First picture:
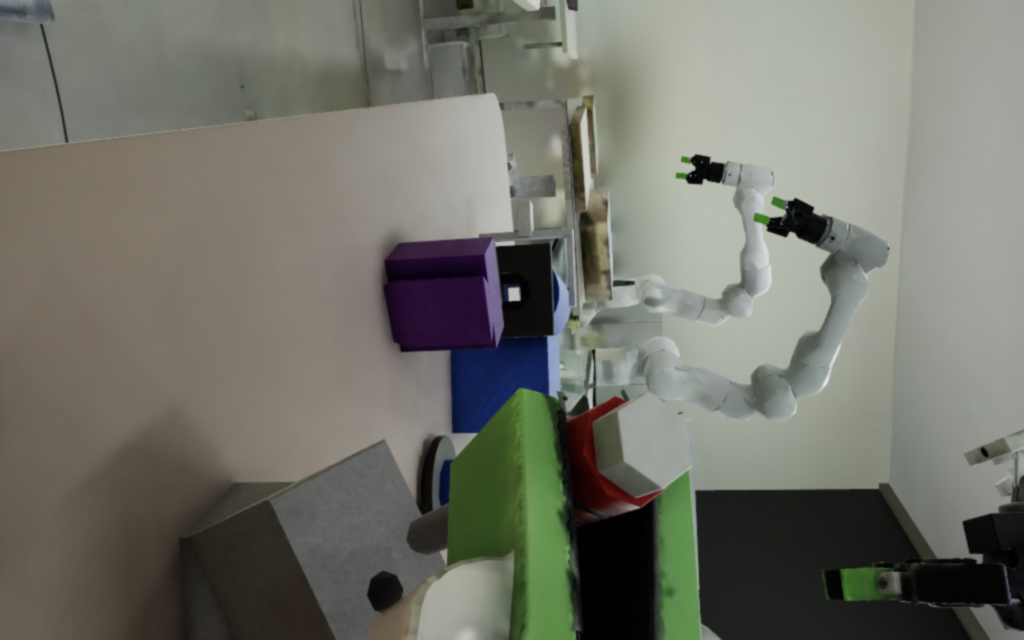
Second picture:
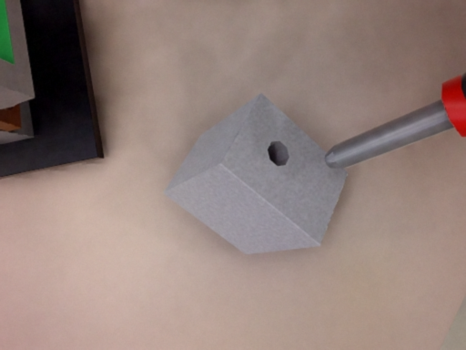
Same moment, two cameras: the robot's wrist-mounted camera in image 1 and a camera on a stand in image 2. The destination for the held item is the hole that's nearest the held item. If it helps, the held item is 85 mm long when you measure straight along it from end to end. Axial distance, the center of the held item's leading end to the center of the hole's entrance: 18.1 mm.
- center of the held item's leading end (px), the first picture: (416, 538)
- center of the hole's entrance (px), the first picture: (385, 592)
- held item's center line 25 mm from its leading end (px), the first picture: (465, 518)
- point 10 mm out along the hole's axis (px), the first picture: (408, 587)
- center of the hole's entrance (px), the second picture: (278, 153)
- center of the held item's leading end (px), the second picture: (328, 161)
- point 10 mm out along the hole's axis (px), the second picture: (295, 145)
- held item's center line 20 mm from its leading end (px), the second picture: (382, 139)
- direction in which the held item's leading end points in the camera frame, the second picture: [-0.64, 0.30, 0.71]
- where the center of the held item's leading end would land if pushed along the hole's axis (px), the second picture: (294, 173)
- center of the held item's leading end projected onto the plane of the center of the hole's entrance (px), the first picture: (375, 551)
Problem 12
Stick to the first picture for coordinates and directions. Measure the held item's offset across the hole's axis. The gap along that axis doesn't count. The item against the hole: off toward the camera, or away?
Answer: toward the camera
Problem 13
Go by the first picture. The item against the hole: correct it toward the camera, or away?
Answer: away
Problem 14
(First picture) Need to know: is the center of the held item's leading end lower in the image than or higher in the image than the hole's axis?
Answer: higher
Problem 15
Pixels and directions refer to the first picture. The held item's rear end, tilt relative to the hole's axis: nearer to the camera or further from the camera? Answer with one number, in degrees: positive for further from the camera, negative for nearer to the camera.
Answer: -11
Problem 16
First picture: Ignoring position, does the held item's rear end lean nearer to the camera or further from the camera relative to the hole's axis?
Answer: nearer
